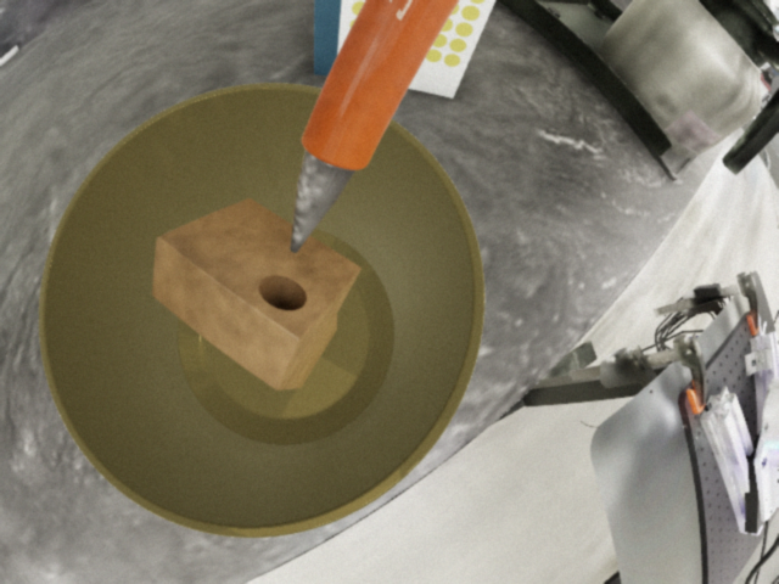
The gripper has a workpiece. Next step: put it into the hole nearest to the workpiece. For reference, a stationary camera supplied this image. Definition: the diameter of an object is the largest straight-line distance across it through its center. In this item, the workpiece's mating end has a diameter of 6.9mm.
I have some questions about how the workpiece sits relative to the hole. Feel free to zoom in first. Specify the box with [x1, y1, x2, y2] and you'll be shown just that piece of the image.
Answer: [70, 70, 430, 430]
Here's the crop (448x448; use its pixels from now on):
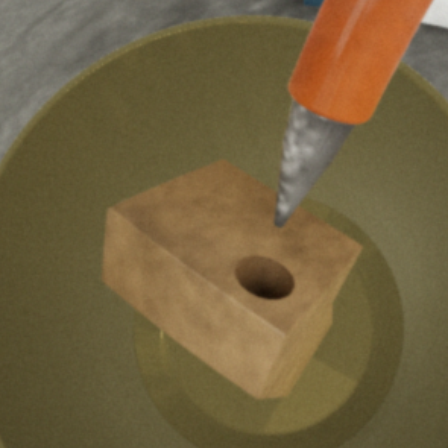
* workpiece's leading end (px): (278,225)
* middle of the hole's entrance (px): (264,276)
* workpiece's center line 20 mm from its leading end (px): (322,116)
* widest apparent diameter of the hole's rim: 63 px
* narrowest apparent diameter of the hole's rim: 40 px
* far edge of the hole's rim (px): (271,258)
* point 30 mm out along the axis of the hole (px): (324,136)
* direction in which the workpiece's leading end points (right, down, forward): [-0.44, 0.68, 0.59]
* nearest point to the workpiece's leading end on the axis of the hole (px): (290,213)
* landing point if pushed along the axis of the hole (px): (252,291)

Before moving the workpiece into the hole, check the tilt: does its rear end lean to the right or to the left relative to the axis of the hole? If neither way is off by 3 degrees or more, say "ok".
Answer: ok

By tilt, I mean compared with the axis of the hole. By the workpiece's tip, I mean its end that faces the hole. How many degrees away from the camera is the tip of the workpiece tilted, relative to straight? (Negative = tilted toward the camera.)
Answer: 5°

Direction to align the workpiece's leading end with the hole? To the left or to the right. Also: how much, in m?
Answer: 0.001 m right

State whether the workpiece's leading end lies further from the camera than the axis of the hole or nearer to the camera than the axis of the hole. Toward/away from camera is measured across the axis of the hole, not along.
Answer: nearer

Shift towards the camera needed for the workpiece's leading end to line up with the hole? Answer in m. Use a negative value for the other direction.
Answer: -0.005
